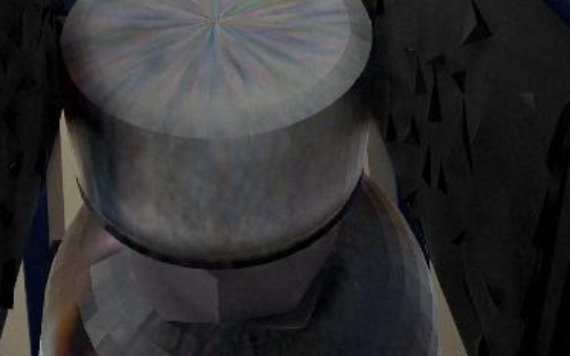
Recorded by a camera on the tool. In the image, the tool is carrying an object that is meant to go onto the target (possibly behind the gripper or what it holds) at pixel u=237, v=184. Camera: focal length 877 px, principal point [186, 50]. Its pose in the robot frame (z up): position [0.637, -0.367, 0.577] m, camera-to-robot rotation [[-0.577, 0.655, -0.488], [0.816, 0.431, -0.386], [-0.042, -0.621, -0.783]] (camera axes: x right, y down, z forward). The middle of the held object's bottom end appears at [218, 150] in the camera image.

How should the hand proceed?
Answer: Tilt the object's back end 11° nearer to the camera, pivoting on its bottom. Shift the object 2 mm to the right and 6 mm further from the camera. Then slide it straight on.

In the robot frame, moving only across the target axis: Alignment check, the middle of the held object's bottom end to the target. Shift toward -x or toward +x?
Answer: -x

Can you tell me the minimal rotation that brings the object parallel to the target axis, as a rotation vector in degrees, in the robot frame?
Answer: [-7, 9, 0]

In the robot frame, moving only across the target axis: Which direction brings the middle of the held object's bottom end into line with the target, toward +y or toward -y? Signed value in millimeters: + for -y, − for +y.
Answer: +2

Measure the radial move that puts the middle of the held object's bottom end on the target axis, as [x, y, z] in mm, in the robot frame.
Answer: [-6.3, -1.5, 0.0]

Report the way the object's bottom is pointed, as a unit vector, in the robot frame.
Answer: [0.16, 0.12, -0.98]
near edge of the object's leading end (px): [217, 270]
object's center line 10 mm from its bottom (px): [215, 83]
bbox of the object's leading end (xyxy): [76, 57, 362, 269]
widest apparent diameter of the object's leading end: 288 px
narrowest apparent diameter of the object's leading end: 212 px
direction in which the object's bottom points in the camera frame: [0.05, 0.76, 0.64]
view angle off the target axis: 30°
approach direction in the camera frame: [0.04, 0.62, 0.78]
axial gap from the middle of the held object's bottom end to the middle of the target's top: 18 mm
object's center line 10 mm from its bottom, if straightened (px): [216, 98]
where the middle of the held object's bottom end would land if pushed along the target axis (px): [220, 225]
